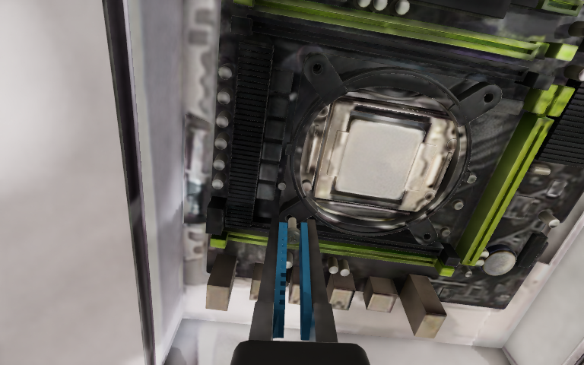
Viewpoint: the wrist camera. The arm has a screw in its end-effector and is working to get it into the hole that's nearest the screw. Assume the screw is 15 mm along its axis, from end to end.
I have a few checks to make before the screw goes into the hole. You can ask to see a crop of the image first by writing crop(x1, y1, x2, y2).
crop(240, 160, 340, 260)
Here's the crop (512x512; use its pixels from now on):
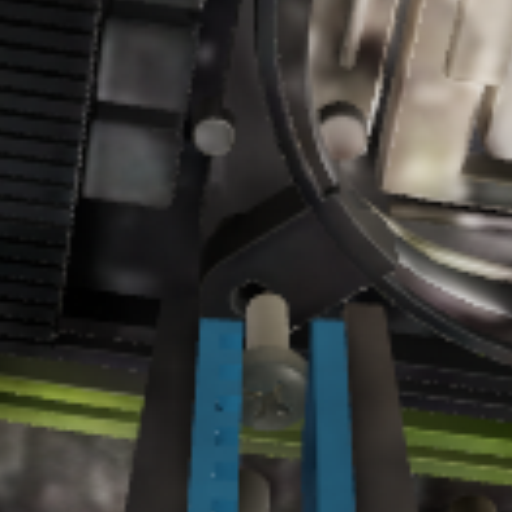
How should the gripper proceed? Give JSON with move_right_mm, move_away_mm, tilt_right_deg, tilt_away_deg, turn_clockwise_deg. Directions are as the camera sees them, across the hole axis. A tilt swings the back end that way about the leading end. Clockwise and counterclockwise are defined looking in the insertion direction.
{"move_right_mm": -1.6, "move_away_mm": 5.8, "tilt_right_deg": -1, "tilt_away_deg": 0, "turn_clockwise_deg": 0}
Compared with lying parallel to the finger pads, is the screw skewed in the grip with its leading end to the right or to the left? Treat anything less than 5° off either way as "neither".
neither
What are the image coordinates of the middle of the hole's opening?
[252, 300]
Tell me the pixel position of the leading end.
[267, 307]
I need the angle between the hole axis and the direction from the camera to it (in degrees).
33.7
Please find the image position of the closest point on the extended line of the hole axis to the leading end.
[250, 354]
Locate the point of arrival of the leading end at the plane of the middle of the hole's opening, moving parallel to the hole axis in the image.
[267, 254]
